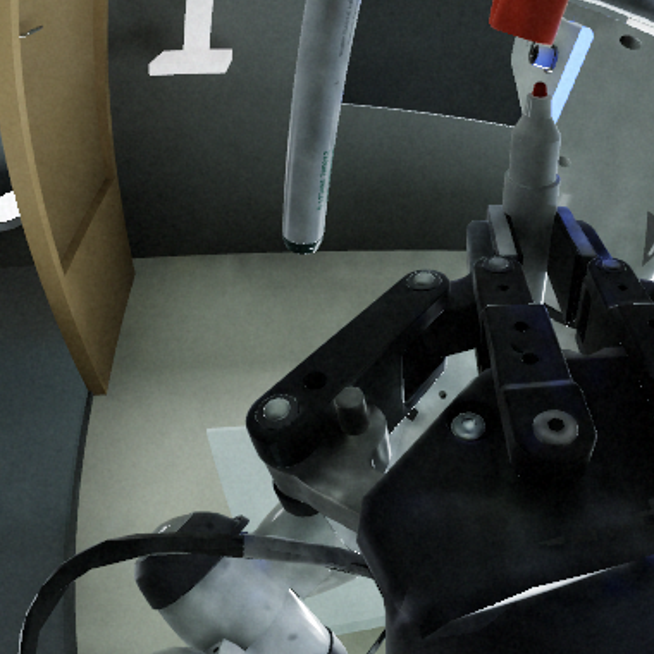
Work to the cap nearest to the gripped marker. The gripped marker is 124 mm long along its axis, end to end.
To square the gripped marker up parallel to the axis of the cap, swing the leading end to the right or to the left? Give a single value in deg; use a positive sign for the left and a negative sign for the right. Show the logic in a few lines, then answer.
Leading end at (540, 82)
50 mm back along its center line: (527, 229)
If it were straight, that would be at (491, 229)
The difference has a component of 34.9 px to the right
At about 3.07 px/mm, that's 34.9 / 3.07 = 11.4 mm
Its tail end leans asin(11.4 / 50) = 13° that way, so its leading end points to the left
So: -13
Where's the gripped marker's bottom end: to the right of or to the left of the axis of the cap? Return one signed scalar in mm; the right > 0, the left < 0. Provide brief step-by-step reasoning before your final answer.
Leading end at (540, 82), cap at (521, 34)
Gap along the axis ≈ 11.7 mm
Pushed straight in, it lands at (553, 43)
Its miss has a component of 33.0 px to the right
Scale that way ≈ 3.8 px/mm
Offset = 33.0 / 3.8 = 8.7 mm
So: 8.7
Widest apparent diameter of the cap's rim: 56 px
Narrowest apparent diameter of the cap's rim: 5 px
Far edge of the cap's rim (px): (523, 33)
